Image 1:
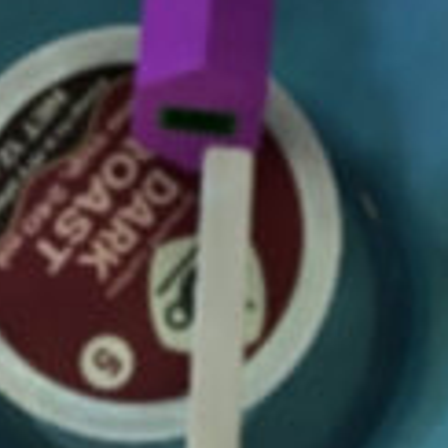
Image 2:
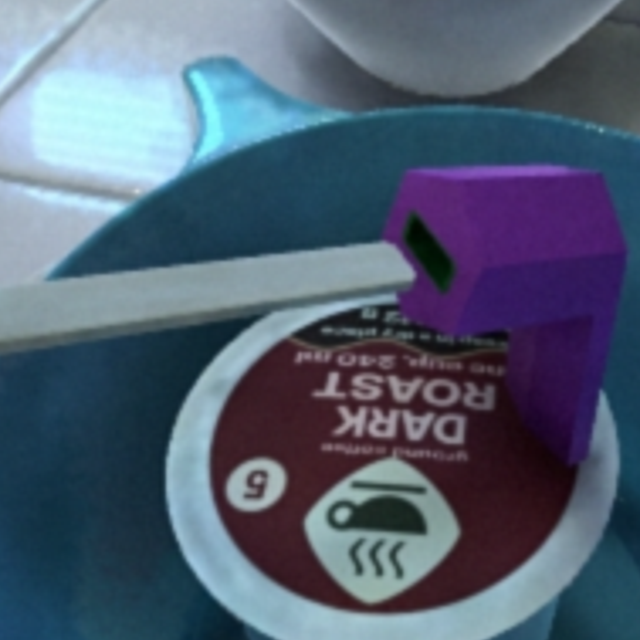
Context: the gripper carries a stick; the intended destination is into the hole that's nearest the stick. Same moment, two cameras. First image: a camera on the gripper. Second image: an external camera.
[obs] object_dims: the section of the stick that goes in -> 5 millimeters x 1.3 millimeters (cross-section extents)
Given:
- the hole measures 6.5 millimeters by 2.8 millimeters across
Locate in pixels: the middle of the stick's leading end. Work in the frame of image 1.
(228, 152)
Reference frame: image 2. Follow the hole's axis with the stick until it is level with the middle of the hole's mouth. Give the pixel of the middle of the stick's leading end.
(454, 259)
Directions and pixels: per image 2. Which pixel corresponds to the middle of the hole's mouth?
(428, 251)
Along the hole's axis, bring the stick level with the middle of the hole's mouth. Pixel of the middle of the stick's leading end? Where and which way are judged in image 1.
(232, 111)
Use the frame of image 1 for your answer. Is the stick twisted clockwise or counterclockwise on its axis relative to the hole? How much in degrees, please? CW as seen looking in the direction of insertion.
0 deg
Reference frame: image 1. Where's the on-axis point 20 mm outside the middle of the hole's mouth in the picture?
(183, 288)
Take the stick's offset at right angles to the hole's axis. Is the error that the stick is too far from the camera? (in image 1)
No
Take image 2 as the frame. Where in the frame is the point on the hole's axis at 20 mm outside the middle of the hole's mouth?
(196, 274)
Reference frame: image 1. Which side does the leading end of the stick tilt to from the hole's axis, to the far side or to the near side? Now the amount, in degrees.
near side, 1 deg
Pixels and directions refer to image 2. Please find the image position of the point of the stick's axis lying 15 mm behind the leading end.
(219, 288)
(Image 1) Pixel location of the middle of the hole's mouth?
(197, 121)
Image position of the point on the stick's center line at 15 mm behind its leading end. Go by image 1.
(220, 280)
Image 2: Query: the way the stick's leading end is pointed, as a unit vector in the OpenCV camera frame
[0.77, -0.08, 0.63]
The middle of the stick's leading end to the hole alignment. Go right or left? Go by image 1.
left
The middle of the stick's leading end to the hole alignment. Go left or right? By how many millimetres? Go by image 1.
left, 3.4 mm
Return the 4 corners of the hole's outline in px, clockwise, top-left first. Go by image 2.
(415, 214), (452, 263), (441, 289), (405, 240)
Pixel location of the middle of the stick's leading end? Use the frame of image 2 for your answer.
(403, 265)
